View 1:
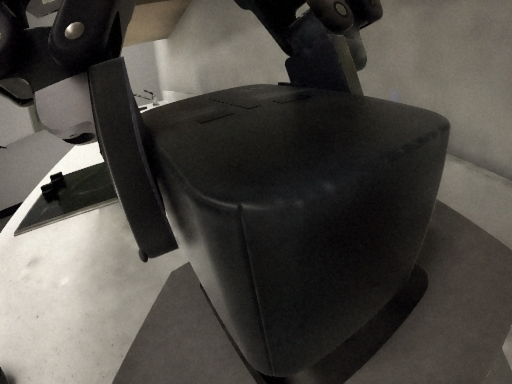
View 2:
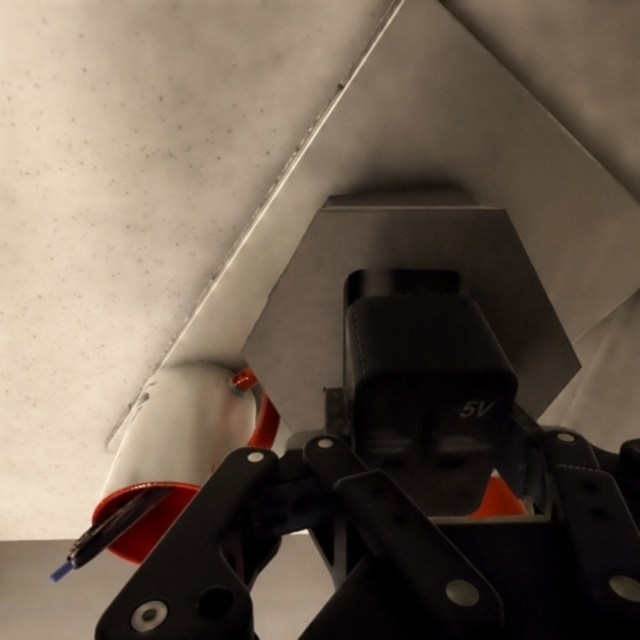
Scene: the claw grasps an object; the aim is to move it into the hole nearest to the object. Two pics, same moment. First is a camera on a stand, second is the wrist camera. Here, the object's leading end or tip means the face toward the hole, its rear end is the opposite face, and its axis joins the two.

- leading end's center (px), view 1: (268, 239)
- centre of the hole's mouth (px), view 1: (288, 283)
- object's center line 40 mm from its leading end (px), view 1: (250, 103)
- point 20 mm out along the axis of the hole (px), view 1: (264, 234)
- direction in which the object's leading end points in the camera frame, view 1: [0.12, 0.85, 0.51]
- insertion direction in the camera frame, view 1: [0.41, 0.87, 0.26]
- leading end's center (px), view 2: (404, 374)
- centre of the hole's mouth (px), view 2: (402, 359)
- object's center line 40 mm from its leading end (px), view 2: (424, 456)
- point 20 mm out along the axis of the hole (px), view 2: (403, 377)
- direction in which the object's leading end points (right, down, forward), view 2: [-0.01, -0.58, 0.81]
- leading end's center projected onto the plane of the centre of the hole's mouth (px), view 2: (403, 358)
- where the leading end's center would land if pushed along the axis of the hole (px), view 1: (289, 281)

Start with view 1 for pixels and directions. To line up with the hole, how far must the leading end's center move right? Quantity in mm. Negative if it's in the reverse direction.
-0.4

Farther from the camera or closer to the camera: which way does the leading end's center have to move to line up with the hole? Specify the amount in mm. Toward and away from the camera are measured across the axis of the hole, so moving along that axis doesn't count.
closer, 0.6 mm

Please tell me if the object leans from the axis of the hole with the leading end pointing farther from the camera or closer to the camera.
farther

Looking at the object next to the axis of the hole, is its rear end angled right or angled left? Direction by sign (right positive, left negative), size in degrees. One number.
13.8

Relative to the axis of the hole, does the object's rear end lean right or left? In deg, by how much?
right, 13.8 degrees

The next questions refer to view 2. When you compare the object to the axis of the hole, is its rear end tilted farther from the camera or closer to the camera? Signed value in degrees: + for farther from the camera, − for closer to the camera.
20.9
